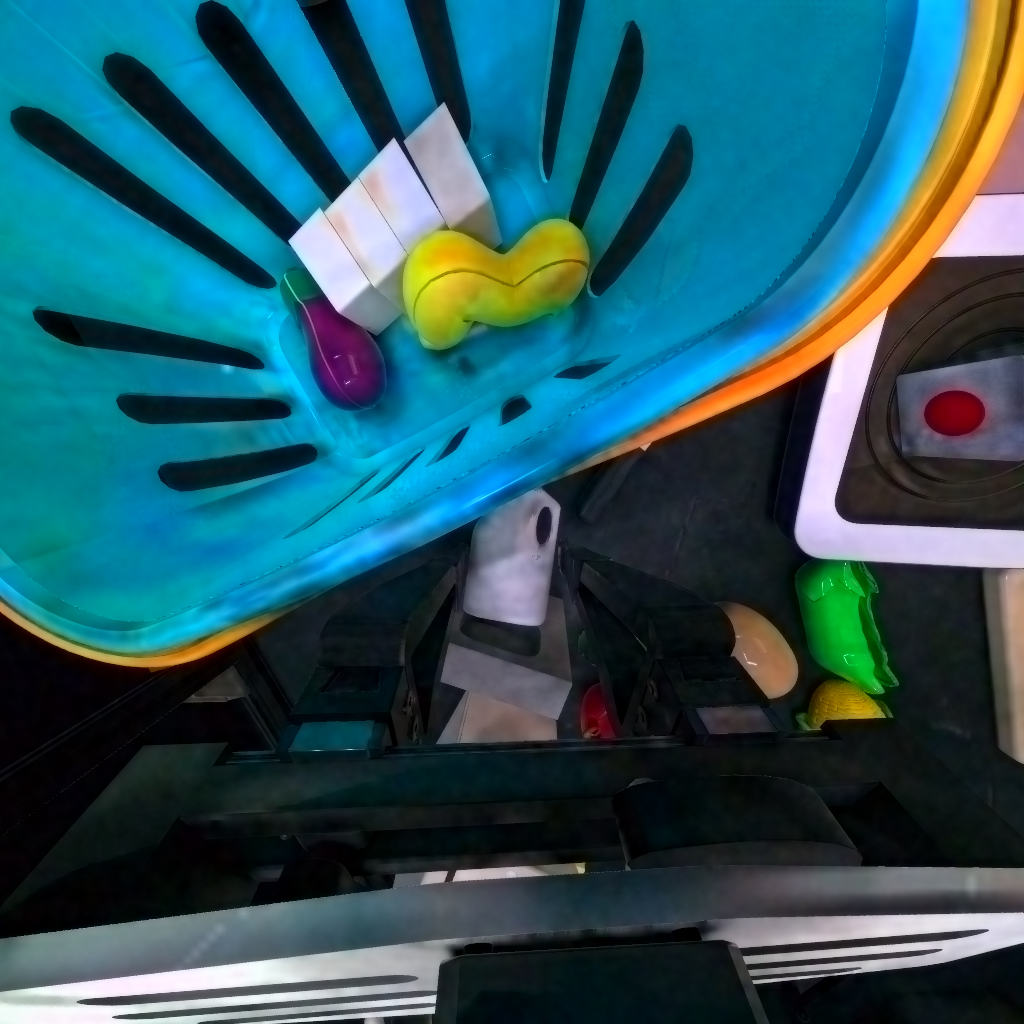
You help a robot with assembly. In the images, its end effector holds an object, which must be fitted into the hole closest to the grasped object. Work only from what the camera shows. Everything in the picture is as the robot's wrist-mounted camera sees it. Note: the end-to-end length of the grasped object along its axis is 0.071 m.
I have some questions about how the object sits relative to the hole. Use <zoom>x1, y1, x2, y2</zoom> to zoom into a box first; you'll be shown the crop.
<zoom>390, 430, 640, 680</zoom>
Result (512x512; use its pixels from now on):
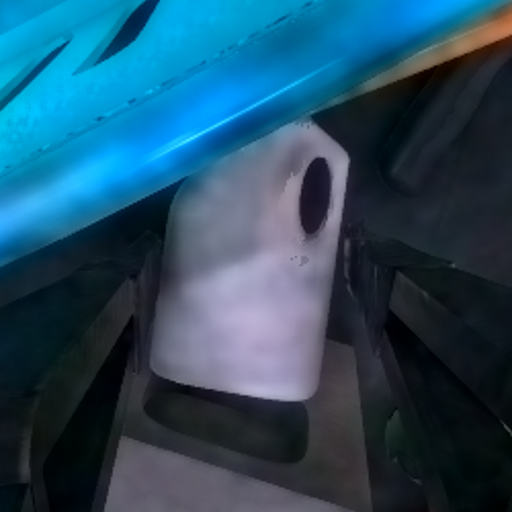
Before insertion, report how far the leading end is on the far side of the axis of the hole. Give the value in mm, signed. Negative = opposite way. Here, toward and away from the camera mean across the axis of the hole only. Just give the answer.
-4.2
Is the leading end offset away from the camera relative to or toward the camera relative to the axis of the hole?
toward
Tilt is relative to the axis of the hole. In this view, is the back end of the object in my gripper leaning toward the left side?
Yes
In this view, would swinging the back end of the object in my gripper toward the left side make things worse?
Yes
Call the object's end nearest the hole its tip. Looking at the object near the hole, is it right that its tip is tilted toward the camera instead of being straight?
Yes
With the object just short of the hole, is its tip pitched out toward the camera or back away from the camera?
Out toward the camera
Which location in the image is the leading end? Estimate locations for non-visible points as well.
[234, 372]
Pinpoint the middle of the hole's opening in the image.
[228, 406]
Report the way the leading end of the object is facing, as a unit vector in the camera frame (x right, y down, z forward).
[-0.13, 0.99, 0.04]
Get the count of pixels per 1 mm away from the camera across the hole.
2.4
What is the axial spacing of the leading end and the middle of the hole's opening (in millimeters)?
12.6 mm
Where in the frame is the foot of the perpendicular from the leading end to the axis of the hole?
[241, 365]
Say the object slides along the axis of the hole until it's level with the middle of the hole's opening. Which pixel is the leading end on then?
[221, 414]
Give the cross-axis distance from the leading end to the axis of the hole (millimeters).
4.3 mm
